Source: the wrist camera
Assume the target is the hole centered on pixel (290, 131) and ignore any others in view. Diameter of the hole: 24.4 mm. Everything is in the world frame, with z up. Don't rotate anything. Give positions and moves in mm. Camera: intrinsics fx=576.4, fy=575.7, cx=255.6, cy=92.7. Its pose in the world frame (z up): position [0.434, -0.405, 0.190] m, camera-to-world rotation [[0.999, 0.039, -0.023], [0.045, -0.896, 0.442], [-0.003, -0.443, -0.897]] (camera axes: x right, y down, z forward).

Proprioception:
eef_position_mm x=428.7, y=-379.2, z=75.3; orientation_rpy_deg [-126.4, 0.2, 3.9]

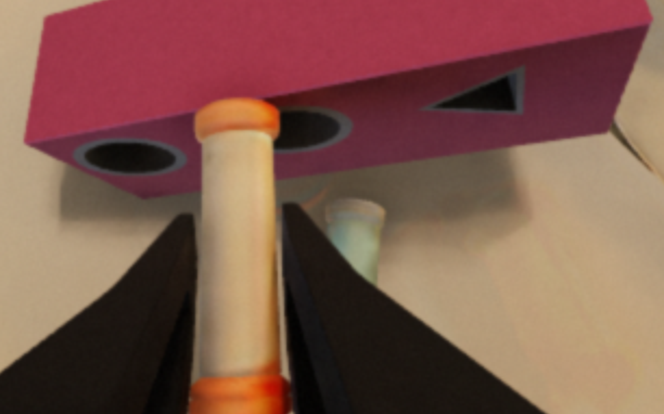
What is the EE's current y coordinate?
-379.2
